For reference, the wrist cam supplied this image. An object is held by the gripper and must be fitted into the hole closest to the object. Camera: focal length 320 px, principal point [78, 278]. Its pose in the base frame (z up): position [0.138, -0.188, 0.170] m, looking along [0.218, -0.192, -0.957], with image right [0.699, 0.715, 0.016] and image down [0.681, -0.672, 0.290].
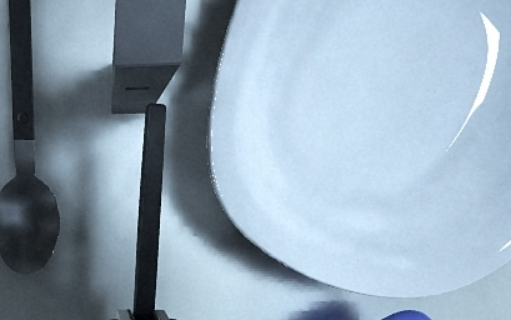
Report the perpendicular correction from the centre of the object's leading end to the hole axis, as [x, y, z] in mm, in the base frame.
[-5.0, -5.2, -4.4]
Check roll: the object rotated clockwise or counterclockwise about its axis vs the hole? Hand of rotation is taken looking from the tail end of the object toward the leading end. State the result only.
Clockwise
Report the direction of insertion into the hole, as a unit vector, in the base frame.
[-0.72, 0.69, 0.00]
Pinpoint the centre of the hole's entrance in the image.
[137, 88]
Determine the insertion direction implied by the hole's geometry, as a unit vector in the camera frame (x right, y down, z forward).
[-0.01, -0.96, -0.29]
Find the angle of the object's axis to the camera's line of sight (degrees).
77.8°
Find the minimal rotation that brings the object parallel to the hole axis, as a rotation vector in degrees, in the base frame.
[0, 1, 1]
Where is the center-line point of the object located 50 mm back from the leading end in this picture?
[148, 224]
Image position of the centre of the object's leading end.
[156, 103]
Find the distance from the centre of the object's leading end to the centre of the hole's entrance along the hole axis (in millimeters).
6.7 mm
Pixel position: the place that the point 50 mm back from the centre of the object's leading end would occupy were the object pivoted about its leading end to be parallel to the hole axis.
[149, 224]
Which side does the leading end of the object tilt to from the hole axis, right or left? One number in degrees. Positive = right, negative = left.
+0.5
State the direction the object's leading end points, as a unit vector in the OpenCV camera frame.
[0.00, -0.96, -0.28]
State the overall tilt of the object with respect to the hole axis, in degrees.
1.0°
